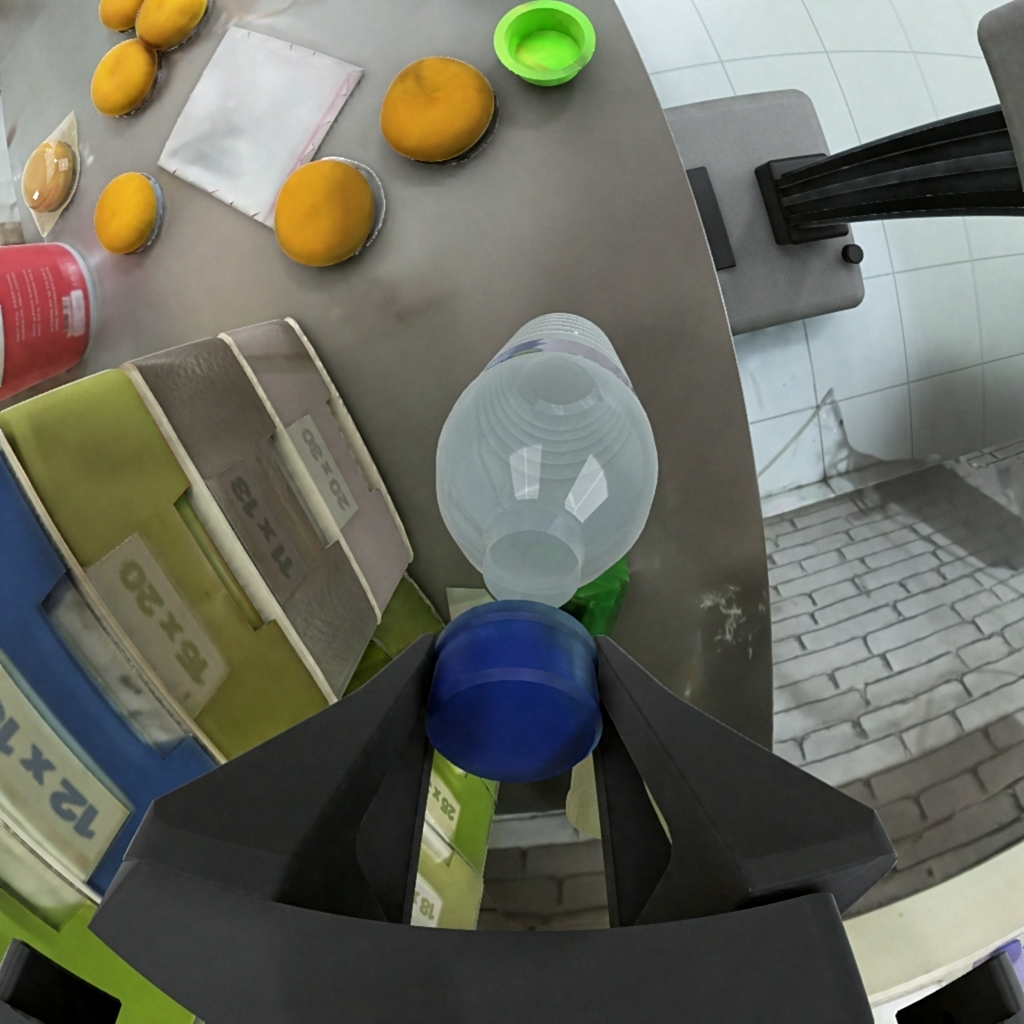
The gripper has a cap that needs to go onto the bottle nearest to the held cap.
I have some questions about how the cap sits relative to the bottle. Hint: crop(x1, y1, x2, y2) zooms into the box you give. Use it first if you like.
crop(340, 470, 660, 790)
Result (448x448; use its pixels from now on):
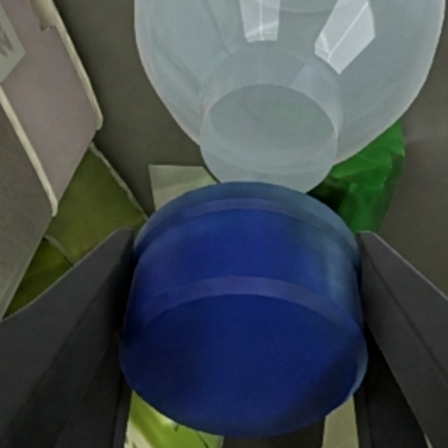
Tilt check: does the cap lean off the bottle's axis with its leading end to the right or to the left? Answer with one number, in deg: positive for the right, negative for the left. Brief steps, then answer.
Leading end at (245, 274)
20 mm back along its center line: (242, 374)
If it were straight, that would be at (229, 375)
The difference has a component of 12.5 px to the right
At about 7.57 px/mm, that's 12.5 / 7.57 = 1.7 mm
Its back end leans asin(1.7 / 20) = 5° that way, so its leading end points to the left
Final answer: -5
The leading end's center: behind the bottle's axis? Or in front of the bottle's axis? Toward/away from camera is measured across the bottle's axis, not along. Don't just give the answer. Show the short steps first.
Leading end at (245, 274), bottle at (267, 145)
Gap along the axis ≈ 32.8 mm
Pushed straight on, it lands at (264, 156)
Its miss has a component of 11.5 px away from the viewer
Scale that way ≈ 4.39 px/mm
Offset = 11.5 / 4.39 = 2.6 mm
Final answer: behind
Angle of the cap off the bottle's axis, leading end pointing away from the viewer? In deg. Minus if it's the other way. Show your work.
If it were straight, the cap would be seen about 44° from end-on
It's seen about 43° from end-on
Its back end leans 44 - 43 = 1° toward the viewer, so its leading end points away from the viewer
Final answer: 1
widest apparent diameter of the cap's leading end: 230 px
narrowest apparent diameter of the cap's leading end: 168 px
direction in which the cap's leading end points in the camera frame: [0.03, -0.43, 0.90]
